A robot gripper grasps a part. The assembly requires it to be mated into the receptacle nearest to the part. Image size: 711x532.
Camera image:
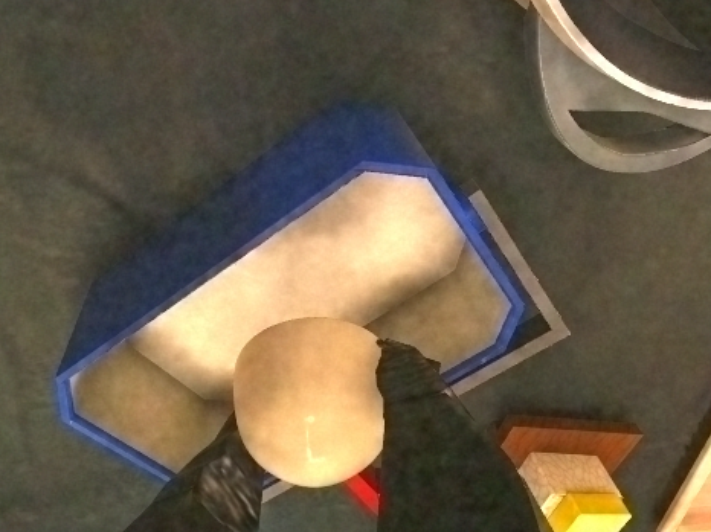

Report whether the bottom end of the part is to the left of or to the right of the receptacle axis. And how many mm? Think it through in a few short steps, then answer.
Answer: Leading end at (314, 369), receptacle at (291, 364)
Gap along the axis ≈ 13.0 mm
Pushed straight in, it lands at (309, 335)
Its miss has a component of 21.1 px to the right
Scale that way ≈ 3.69 px/mm
Offset = 21.1 / 3.69 = 5.7 mm
Final answer: 5.7 mm right
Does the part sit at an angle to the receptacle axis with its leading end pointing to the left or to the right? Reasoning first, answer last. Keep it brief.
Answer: Leading end at (314, 369)
20 mm back along its center line: (315, 439)
If it were straight, that would be at (323, 434)
The difference has a component of 8.4 px to the left
At about 4.57 px/mm, that's 8.4 / 4.57 = 1.8 mm
Its back end leans asin(1.8 / 20) = 5° that way, so its leading end points to the right
Final answer: Right
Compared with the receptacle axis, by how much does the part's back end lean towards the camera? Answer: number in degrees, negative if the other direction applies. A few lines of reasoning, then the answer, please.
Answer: If it were straight, the part would be seen about 45° from end-on
It's seen about 50° from end-on
Its back end leans 50 - 45 = 5° further from the camera, so its leading end points nearer to the camera
Final answer: -5
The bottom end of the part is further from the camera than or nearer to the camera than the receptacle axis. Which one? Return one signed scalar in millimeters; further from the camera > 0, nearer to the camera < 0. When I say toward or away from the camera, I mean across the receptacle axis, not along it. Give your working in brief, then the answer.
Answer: Leading end at (314, 369), receptacle at (291, 364)
Gap along the axis ≈ 13.0 mm
Pushed straight in, it lands at (309, 335)
Its miss has a component of 26.4 px nearer to the camera
Scale that way ≈ 2.71 px/mm
Offset = 26.4 / 2.71 = 9.7 mm
Final answer: -9.7
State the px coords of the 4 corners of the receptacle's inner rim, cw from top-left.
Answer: (39, 399), (405, 143), (530, 330), (218, 505)
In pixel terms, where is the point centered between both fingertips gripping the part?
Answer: (321, 385)
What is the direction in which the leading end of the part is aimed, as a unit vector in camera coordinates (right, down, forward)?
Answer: [-0.04, -0.64, 0.76]
